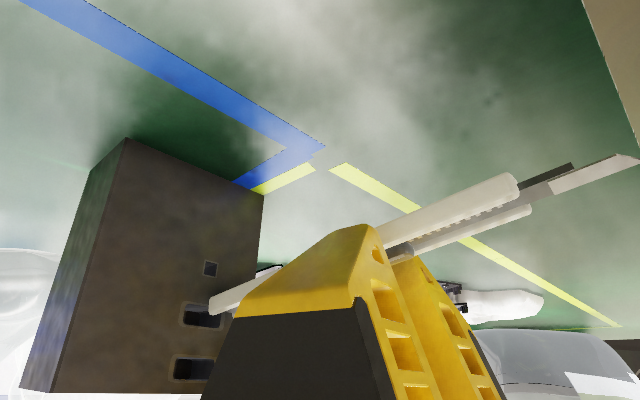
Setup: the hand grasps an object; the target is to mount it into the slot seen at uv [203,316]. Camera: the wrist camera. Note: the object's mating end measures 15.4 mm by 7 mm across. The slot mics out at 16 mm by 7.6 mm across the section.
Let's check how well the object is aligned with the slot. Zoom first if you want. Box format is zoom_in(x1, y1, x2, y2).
zoom_in(170, 250, 290, 370)
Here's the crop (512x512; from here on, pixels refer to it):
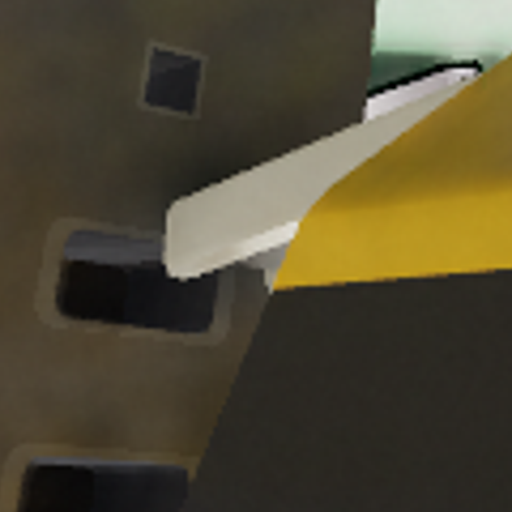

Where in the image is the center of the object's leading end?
(226, 253)

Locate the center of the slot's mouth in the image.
(141, 282)

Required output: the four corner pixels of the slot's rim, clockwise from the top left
(68, 226), (222, 253), (210, 336), (51, 315)

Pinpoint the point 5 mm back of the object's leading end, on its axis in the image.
(261, 240)

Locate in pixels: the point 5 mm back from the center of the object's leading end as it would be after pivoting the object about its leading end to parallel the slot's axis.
(256, 248)

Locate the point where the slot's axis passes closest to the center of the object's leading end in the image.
(153, 281)

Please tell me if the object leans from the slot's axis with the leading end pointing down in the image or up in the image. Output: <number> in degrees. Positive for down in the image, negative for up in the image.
8

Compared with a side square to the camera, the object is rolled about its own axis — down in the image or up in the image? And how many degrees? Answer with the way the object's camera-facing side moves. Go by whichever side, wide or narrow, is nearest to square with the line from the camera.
Up, 26°

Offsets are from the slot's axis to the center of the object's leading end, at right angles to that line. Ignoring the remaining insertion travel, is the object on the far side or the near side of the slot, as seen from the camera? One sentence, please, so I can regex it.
It is on the far side.

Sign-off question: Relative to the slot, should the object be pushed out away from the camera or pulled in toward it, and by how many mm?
In toward the camera, 7.8 mm

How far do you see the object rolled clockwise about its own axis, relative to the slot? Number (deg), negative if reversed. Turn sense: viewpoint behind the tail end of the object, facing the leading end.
0

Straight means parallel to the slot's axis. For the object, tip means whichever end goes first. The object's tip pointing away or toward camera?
toward
